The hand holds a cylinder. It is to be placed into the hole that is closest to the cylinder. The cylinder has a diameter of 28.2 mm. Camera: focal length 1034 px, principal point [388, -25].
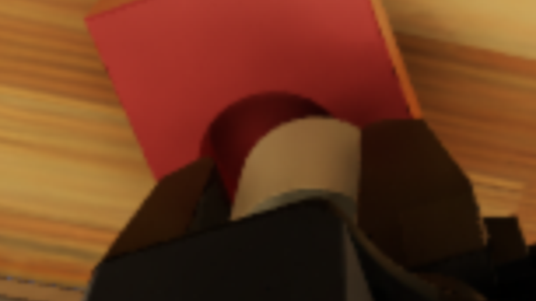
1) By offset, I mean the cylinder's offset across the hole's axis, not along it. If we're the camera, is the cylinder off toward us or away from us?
toward us
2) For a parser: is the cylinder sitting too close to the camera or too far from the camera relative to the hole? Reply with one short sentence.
It is too close to the camera.
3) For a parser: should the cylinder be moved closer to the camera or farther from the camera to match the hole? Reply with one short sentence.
It should be moved farther from the camera.
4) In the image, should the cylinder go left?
Yes
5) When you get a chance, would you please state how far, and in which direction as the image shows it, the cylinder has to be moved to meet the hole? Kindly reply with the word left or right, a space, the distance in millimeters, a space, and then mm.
left 8.5 mm
